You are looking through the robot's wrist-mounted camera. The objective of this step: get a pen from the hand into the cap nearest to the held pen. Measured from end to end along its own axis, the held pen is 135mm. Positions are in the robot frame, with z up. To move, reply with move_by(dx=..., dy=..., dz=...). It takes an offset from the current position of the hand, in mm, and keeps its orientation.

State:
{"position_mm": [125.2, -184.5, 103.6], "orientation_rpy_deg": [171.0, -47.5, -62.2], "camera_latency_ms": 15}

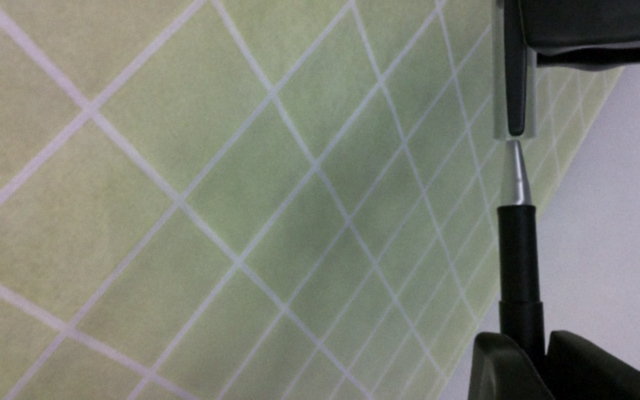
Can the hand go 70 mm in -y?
move_by(dx=0.0, dy=-70.0, dz=0.0)
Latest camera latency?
15 ms
